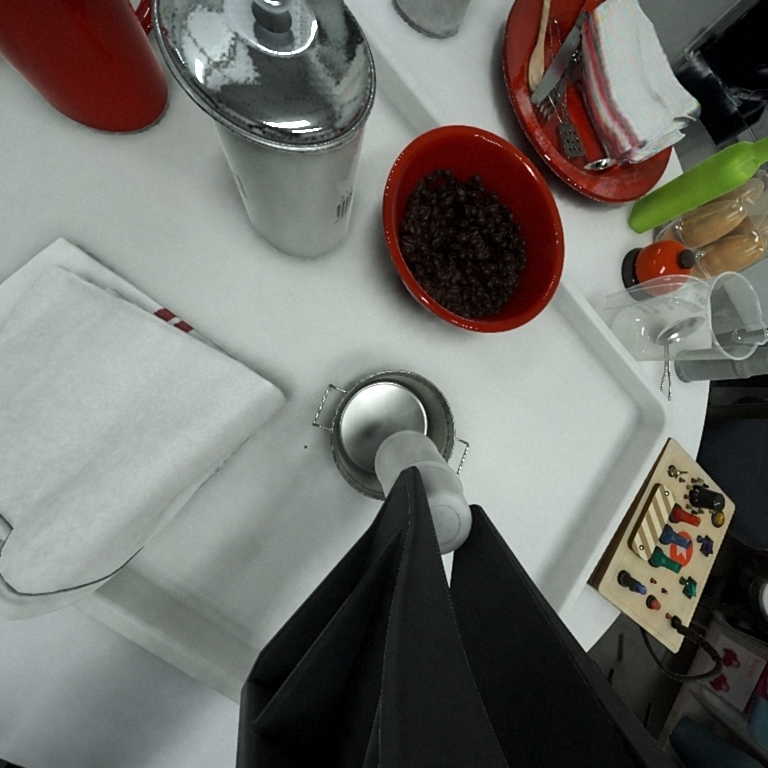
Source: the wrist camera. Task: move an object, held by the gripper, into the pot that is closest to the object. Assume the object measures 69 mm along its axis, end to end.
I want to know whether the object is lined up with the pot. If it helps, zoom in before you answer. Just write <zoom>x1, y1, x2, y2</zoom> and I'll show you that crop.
<zoom>190, 350, 520, 680</zoom>
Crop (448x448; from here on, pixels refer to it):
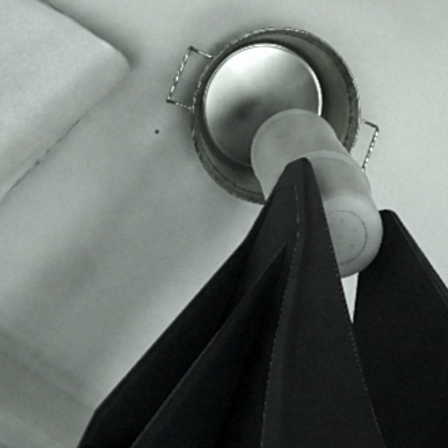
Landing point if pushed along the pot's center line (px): x=285, y=144
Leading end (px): x=294, y=152
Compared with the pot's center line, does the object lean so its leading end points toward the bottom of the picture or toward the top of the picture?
Up
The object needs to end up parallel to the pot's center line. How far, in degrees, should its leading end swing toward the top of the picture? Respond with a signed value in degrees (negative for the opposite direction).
-5
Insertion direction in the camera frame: [-0.25, 0.03, 0.97]
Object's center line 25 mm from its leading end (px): x=306, y=173
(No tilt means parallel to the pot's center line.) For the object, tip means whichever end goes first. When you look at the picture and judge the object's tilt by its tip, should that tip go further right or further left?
The tip should go further left.
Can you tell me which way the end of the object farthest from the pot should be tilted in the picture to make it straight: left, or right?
Right
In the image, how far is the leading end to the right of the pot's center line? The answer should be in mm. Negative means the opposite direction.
+2
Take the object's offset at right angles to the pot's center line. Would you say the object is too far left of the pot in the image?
No
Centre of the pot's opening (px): x=281, y=115
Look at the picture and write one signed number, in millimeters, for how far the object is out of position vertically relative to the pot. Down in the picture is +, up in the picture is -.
+16 mm
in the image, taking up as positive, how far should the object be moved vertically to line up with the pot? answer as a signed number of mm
+16 mm
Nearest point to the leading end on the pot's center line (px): x=291, y=120
